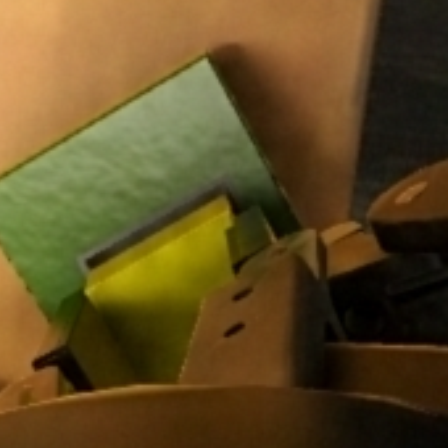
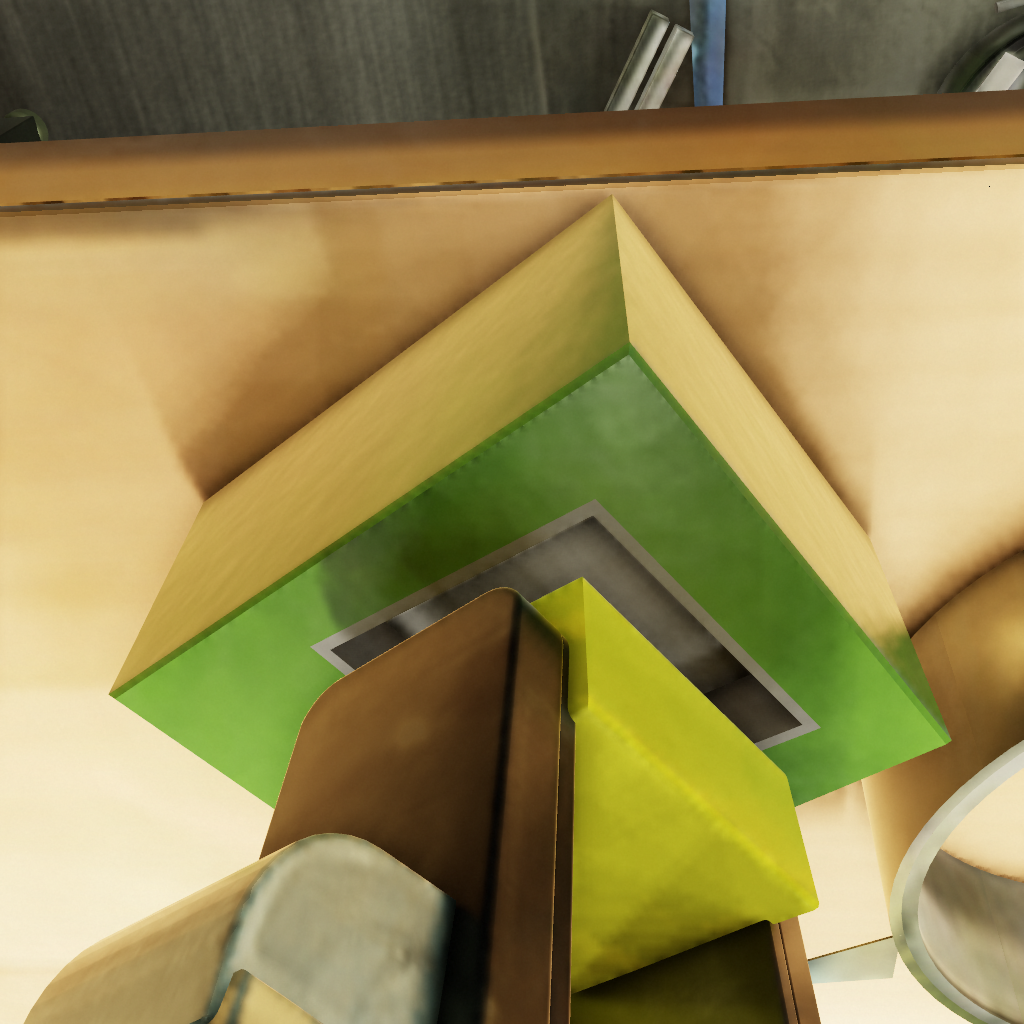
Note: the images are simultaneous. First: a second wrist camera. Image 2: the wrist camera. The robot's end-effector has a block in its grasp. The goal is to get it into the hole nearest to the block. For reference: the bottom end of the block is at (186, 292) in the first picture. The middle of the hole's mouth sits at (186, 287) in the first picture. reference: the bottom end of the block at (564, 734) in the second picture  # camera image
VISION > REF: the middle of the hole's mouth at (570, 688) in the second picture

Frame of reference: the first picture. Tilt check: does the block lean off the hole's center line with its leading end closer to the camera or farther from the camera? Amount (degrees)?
closer, 1°

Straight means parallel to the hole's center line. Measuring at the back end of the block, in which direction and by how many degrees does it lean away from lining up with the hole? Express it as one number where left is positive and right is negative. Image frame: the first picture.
-2°

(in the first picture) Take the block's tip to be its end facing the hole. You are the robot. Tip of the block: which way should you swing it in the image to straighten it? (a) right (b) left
a

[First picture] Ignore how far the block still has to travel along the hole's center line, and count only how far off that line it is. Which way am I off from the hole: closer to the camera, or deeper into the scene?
Closer to the camera.

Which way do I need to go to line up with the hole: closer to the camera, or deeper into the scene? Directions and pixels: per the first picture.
Deeper into the scene.

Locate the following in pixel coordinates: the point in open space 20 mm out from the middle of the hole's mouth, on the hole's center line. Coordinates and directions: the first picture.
(184, 318)

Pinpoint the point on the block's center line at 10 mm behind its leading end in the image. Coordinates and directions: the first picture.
(187, 308)

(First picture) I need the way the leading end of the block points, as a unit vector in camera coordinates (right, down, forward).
[-0.02, -0.34, 0.94]

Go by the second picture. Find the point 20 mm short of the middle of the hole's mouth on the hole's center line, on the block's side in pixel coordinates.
(572, 877)

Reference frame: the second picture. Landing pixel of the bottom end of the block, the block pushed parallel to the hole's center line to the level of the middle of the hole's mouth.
(563, 687)

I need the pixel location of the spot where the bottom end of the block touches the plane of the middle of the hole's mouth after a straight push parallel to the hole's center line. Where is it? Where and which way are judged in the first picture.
(187, 284)
